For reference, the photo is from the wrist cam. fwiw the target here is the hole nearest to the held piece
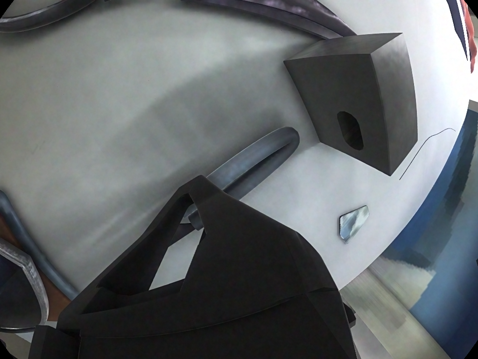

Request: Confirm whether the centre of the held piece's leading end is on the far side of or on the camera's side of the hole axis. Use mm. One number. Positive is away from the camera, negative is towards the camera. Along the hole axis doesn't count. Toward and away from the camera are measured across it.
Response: 8.3
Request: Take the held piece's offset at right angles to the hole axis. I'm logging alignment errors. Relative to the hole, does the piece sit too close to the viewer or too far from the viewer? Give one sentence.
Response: It sits too far from the viewer.
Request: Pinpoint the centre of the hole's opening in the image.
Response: (350, 131)
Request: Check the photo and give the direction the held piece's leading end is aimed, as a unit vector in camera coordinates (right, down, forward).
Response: [0.79, -0.61, 0.07]
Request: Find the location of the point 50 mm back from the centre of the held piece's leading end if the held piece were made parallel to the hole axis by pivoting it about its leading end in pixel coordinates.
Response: (220, 192)
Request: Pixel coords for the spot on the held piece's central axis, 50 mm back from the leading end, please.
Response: (219, 191)
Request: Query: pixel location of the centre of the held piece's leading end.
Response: (296, 132)
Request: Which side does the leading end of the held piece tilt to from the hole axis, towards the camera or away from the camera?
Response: away
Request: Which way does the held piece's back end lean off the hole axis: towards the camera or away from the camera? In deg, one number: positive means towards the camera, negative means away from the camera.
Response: 4
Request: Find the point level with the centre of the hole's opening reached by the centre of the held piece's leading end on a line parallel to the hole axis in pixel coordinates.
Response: (324, 111)
